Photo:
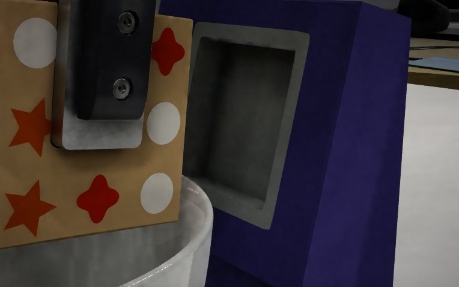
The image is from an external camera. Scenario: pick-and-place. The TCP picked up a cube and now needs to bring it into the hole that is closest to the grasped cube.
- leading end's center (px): (128, 110)
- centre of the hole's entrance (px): (229, 117)
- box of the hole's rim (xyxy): [173, 35, 296, 212]
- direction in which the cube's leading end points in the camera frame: [0.70, -0.05, 0.72]
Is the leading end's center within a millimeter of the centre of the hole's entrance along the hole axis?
no
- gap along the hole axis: 59.7 mm
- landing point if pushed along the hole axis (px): (278, 131)
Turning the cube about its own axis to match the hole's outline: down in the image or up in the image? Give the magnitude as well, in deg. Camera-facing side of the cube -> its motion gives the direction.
3 degrees down
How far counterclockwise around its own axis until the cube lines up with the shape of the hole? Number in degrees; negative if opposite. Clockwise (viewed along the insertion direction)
-3
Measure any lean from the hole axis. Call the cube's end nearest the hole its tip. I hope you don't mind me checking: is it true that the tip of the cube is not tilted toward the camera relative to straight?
Yes
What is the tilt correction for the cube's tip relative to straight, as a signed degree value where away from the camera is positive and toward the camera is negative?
-8°
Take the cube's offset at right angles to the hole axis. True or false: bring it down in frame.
False
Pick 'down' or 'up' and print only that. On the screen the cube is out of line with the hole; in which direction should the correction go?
up
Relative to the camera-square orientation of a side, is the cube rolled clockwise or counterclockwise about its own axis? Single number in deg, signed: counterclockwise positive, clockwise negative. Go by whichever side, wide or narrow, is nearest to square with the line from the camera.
-7
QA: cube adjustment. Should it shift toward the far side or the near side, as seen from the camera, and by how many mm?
Far side, 27.9 mm
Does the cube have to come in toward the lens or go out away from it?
out
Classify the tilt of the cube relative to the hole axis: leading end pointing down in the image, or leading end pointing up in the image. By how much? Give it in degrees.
7 degrees up
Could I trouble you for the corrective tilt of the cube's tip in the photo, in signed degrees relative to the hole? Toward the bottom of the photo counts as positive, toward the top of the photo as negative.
+7°
